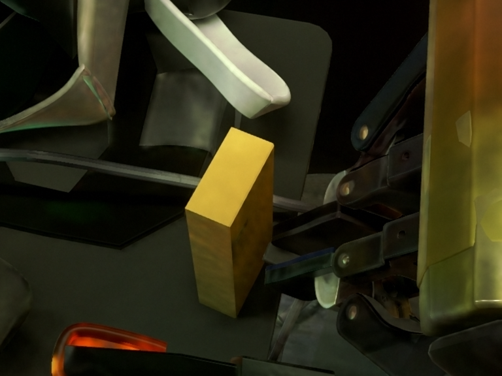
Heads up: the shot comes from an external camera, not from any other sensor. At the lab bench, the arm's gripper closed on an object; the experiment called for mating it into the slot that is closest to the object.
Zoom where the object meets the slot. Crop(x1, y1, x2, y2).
crop(210, 190, 310, 290)
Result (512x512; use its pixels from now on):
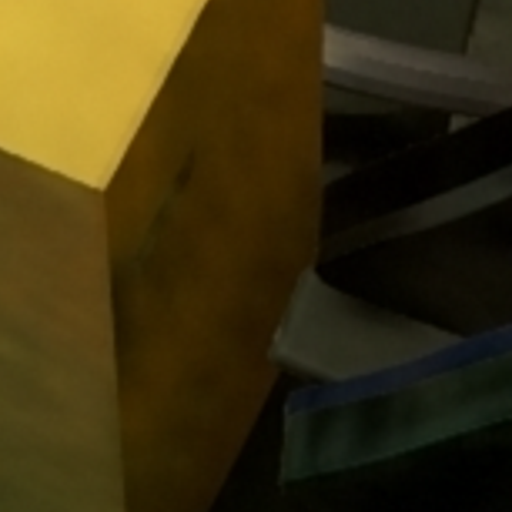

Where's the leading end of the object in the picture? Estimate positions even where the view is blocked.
[286, 310]

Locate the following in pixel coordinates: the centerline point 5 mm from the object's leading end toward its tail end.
[350, 340]

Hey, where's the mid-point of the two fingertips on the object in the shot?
[414, 379]

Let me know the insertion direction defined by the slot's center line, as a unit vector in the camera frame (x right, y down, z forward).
[-0.90, -0.37, 0.22]

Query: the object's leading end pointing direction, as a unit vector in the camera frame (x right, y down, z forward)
[-0.90, -0.42, -0.11]

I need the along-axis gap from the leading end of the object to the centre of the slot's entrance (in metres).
0.0091

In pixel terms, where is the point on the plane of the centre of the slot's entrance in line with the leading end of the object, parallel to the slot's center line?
[170, 261]

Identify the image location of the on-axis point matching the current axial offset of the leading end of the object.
[284, 261]

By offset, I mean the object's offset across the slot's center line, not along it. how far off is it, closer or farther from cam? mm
farther, 8.3 mm

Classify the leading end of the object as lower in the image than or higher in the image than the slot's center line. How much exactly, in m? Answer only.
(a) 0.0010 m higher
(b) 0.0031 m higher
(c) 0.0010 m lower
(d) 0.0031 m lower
d

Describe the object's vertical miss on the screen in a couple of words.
Too far down

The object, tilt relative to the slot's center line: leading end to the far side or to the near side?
near side

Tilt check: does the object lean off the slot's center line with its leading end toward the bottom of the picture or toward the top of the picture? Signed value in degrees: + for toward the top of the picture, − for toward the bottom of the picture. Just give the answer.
+2
